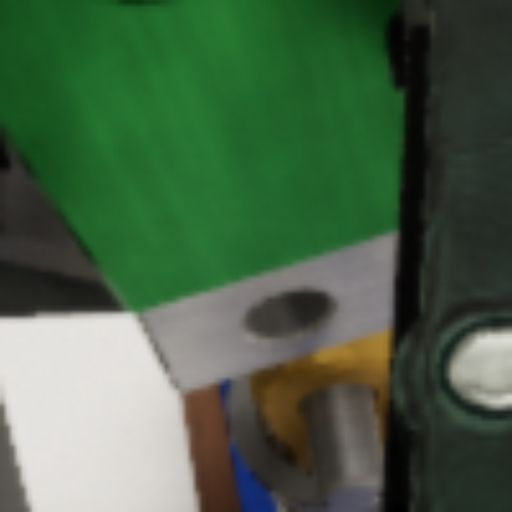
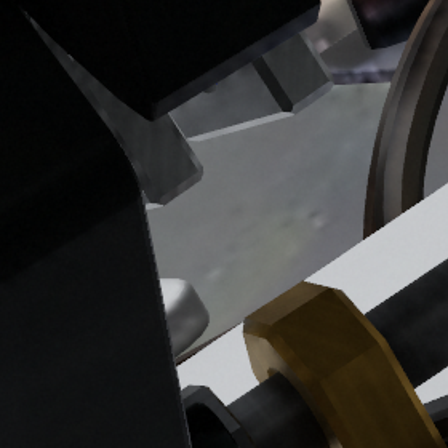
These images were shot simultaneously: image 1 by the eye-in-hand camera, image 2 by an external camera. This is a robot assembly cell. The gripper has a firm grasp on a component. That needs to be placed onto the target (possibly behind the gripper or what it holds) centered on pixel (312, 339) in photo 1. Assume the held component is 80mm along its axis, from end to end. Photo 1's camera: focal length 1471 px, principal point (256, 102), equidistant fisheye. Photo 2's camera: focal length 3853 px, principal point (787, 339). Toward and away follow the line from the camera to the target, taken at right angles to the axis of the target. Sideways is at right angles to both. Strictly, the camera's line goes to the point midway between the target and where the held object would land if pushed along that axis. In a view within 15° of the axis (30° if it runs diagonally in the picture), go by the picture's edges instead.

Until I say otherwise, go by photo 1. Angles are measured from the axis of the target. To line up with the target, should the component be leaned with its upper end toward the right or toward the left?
Its upper end should be leaned toward the left.
